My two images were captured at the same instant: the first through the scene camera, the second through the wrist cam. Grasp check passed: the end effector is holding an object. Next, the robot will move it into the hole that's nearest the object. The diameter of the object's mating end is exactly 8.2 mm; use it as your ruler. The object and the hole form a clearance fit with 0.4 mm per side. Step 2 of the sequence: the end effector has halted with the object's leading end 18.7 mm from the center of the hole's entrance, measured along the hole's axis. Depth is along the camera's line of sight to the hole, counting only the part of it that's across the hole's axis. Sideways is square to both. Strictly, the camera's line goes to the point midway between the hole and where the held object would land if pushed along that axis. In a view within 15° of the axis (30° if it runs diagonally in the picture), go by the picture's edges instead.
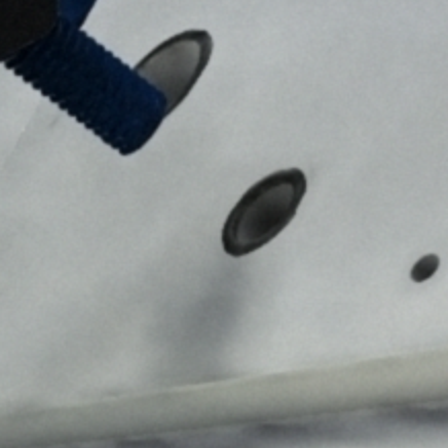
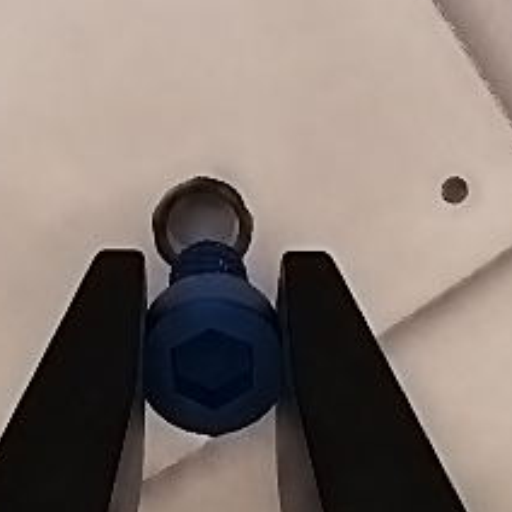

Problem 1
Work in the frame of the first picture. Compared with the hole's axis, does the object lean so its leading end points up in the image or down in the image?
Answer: up
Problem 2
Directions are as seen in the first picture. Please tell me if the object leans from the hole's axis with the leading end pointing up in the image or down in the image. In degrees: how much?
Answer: 5° up
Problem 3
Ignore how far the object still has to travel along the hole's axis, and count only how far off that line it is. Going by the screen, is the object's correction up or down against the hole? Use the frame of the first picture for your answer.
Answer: The correction is up on the screen.
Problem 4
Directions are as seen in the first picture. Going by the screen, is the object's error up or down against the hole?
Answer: The error is down on the screen.
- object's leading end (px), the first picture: (143, 124)
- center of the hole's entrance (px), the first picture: (262, 210)
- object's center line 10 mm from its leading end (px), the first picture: (75, 72)
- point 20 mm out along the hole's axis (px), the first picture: (147, 100)
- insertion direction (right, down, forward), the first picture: [0.66, 0.63, 0.40]
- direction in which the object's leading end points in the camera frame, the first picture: [0.72, 0.56, 0.41]
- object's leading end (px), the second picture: (208, 275)
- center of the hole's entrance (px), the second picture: (202, 228)
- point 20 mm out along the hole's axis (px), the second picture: (203, 258)
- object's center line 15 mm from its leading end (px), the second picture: (210, 320)
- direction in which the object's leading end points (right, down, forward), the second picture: [0.03, -0.11, 0.99]
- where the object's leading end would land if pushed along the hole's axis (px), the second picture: (206, 246)
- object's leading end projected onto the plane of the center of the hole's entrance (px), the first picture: (252, 226)
